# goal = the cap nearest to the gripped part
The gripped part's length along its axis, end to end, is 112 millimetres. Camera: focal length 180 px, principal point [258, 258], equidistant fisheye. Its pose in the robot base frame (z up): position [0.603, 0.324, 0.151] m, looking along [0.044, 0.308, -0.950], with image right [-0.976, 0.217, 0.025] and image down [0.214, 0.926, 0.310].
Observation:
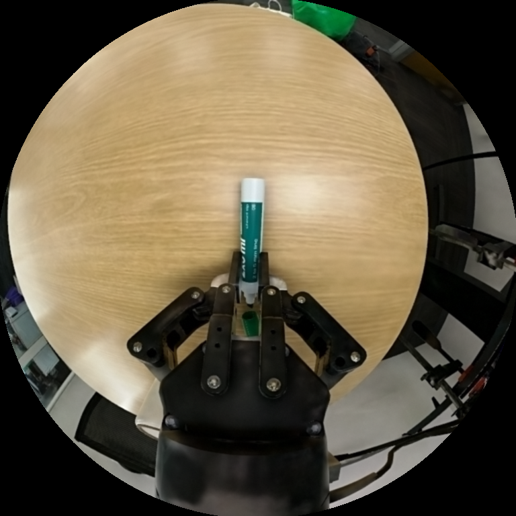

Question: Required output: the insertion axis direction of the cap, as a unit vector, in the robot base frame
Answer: [0.00, 1.00, 0.00]
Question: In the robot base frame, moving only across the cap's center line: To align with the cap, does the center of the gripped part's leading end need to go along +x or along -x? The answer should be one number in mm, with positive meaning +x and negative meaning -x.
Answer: +4
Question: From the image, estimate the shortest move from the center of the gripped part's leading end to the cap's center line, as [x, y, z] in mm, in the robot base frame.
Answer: [4.0, 0.0, 0.3]
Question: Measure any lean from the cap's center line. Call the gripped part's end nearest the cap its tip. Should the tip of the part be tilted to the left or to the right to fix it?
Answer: The tip should be tilted to the right.
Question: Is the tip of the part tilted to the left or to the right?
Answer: The tip is tilted to the left.
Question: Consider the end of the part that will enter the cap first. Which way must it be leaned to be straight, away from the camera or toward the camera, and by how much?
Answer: Toward the camera, 3°
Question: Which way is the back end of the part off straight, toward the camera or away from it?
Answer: Toward the camera, by 3°.
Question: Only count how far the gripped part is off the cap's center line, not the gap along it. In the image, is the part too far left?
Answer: No
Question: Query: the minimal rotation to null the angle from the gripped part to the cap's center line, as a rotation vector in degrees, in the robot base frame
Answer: [1, 0, 15]
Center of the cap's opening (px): [249, 315]
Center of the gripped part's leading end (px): [251, 307]
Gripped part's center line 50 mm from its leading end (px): [252, 256]
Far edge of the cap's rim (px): [248, 311]
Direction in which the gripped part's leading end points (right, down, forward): [-0.04, 0.95, 0.32]
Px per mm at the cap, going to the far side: 0.6
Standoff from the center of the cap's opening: 8 mm
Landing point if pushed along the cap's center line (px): [253, 314]
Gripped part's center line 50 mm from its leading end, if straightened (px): [237, 257]
